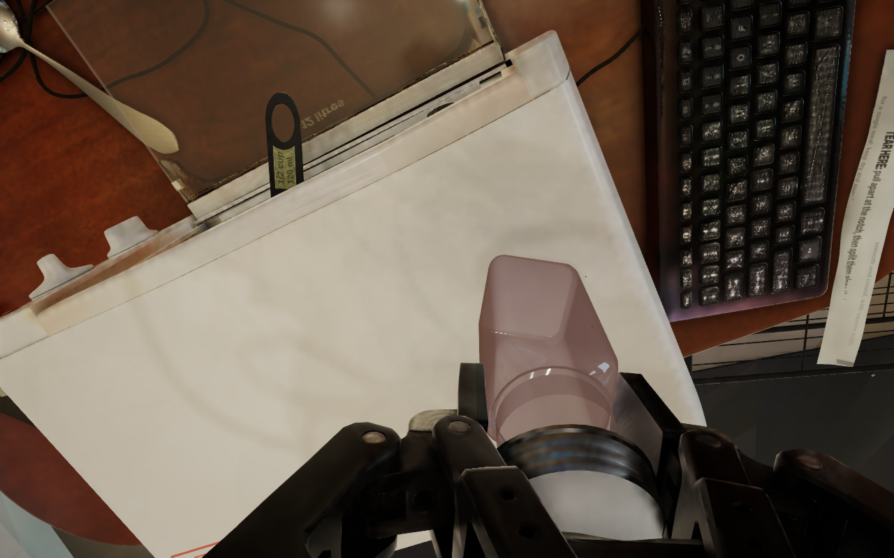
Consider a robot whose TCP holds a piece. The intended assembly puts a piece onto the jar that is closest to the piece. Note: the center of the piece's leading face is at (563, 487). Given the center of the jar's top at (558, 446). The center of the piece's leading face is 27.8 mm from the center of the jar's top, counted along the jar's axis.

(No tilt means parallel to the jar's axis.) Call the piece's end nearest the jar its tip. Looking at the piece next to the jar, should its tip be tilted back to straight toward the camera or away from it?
Its tip should be tilted back away from the camera.
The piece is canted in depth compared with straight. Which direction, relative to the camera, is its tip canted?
Toward the camera
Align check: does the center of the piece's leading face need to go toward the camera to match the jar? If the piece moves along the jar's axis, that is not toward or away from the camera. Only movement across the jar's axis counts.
no
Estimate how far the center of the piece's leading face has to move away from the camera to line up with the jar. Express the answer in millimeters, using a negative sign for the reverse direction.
10.2
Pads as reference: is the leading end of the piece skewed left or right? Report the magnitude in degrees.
right, 1.4°
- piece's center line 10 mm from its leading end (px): (569, 523)
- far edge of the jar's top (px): (566, 493)
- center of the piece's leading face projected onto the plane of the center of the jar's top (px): (553, 418)
